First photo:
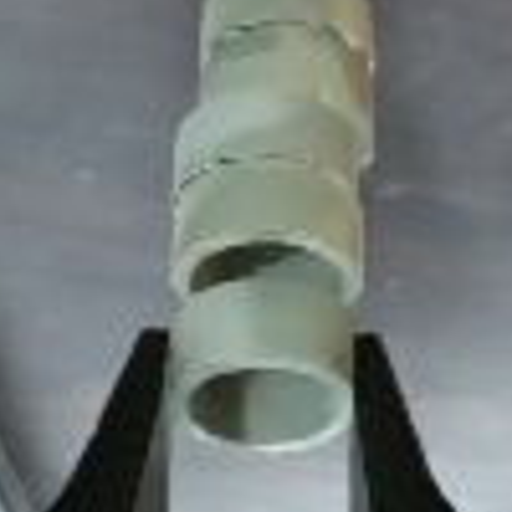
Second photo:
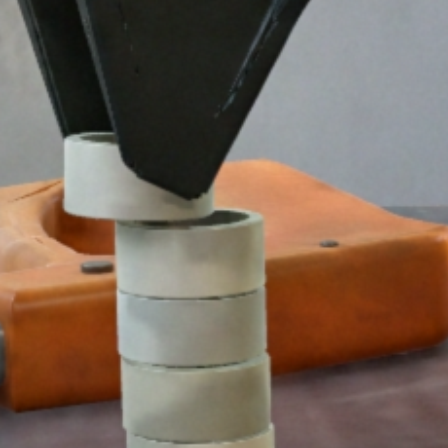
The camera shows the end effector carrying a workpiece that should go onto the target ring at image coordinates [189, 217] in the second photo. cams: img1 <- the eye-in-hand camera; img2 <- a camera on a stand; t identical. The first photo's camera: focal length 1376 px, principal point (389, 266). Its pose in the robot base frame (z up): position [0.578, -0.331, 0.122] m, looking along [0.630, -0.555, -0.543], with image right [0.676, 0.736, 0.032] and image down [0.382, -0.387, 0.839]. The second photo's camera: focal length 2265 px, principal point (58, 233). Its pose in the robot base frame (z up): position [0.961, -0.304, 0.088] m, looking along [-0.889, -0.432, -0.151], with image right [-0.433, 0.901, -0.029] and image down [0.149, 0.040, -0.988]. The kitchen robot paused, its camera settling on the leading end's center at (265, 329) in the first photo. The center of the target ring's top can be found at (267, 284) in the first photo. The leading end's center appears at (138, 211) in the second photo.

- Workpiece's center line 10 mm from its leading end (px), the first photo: (263, 405)
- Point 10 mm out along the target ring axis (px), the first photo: (265, 363)
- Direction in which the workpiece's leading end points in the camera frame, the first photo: [-0.03, -0.81, 0.58]
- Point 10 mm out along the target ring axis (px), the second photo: (187, 147)
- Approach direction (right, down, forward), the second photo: [0.03, 0.99, 0.15]
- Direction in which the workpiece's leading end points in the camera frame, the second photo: [-0.02, 0.99, 0.13]
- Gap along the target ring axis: 1 mm
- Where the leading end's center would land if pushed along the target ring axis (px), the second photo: (138, 221)
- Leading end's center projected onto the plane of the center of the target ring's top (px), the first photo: (265, 319)

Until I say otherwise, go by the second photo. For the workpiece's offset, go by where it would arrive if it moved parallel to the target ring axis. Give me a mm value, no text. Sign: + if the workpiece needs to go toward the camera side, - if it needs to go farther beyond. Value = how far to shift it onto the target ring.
-2

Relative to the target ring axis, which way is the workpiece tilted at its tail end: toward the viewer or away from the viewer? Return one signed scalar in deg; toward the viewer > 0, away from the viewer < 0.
-1

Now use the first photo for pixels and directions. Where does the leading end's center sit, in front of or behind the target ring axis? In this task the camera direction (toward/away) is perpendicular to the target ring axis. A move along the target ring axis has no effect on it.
Behind
